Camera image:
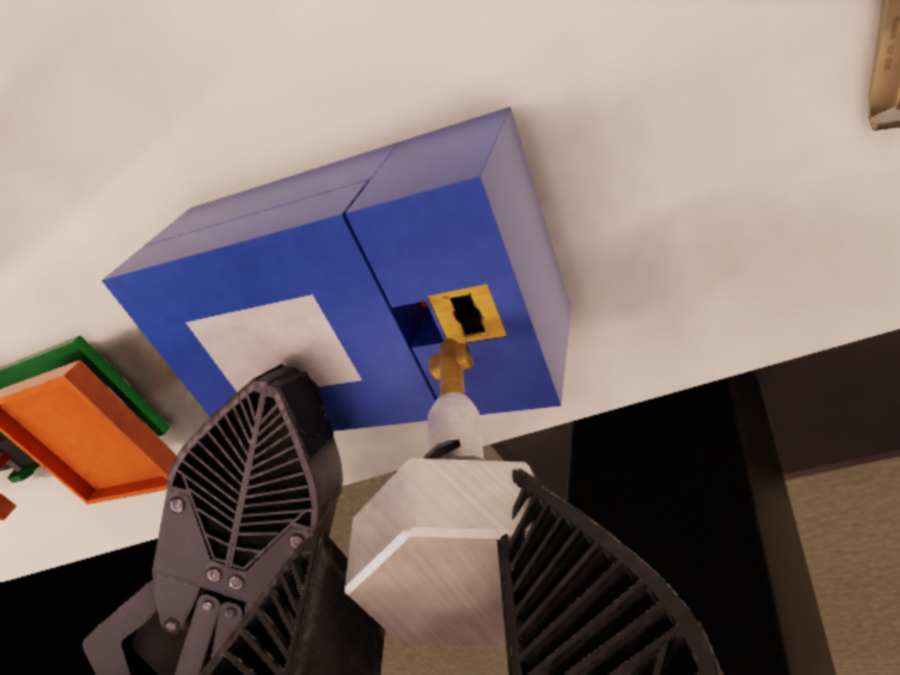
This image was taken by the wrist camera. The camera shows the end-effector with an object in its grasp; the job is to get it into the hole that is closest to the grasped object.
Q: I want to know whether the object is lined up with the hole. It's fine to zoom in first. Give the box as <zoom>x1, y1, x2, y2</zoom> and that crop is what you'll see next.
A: <zoom>320, 240, 510, 430</zoom>
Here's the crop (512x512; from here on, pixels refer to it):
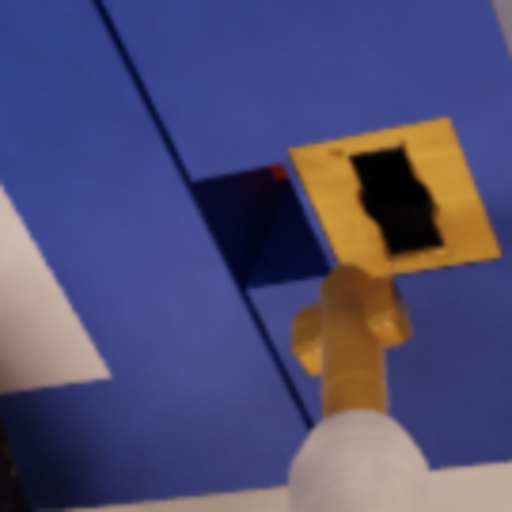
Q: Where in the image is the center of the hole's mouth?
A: (395, 204)
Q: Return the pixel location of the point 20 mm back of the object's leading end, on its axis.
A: (355, 407)
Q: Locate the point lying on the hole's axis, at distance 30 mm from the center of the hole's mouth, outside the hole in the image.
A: (331, 400)
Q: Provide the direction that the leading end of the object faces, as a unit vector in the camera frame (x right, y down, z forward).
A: [-0.03, -0.60, 0.80]
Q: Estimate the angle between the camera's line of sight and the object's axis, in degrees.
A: 37.3
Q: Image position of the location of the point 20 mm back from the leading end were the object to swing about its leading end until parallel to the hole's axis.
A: (301, 409)
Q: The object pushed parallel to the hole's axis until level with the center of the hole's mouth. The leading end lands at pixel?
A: (368, 216)
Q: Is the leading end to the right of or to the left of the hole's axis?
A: Left
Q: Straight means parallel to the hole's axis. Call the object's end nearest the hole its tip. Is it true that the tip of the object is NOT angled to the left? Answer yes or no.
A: no
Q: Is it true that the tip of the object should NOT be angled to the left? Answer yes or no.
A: yes
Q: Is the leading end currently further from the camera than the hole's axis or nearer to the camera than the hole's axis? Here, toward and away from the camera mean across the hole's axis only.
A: Further
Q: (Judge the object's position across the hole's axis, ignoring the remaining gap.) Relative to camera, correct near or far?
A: Near
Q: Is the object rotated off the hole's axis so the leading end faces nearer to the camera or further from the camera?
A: Further
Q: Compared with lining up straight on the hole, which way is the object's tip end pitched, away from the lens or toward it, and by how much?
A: Away from the lens, 5.6°
